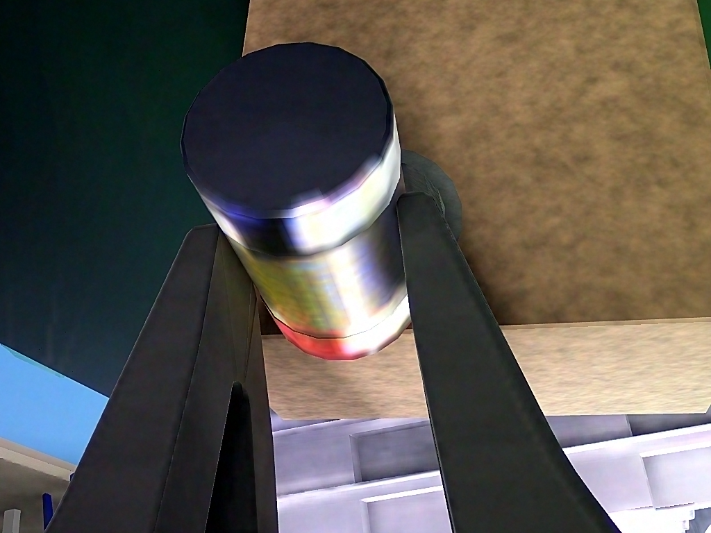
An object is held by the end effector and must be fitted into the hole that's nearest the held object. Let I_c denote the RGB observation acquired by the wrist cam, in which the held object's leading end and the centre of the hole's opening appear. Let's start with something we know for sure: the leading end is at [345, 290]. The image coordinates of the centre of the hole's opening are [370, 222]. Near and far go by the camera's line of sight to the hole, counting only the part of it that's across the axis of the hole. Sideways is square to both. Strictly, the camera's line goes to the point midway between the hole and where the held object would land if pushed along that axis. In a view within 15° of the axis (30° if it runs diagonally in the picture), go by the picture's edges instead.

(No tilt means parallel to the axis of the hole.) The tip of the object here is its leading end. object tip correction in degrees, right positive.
4
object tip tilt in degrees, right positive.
-4
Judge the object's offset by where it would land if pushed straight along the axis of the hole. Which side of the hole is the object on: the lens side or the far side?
the lens side
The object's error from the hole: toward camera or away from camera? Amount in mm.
Toward camera, 8.7 mm.
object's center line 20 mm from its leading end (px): [314, 205]
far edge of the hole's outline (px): [344, 167]
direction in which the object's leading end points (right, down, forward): [0.15, 0.45, 0.88]
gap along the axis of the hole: 1.9 mm
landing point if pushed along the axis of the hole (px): [348, 296]
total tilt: 4°
